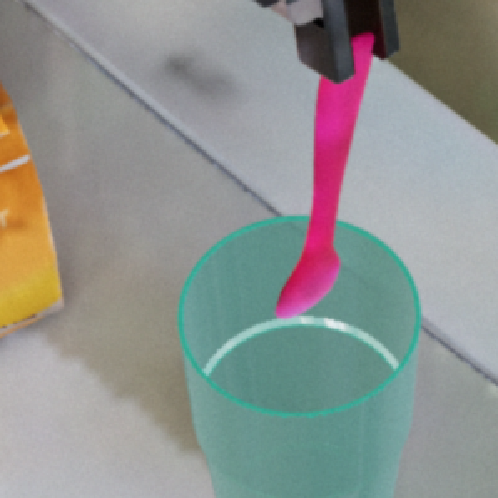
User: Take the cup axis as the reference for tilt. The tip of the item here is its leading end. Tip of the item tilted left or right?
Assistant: Left

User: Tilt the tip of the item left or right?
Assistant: Right

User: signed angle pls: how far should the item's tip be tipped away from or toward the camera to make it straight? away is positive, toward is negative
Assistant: -3°
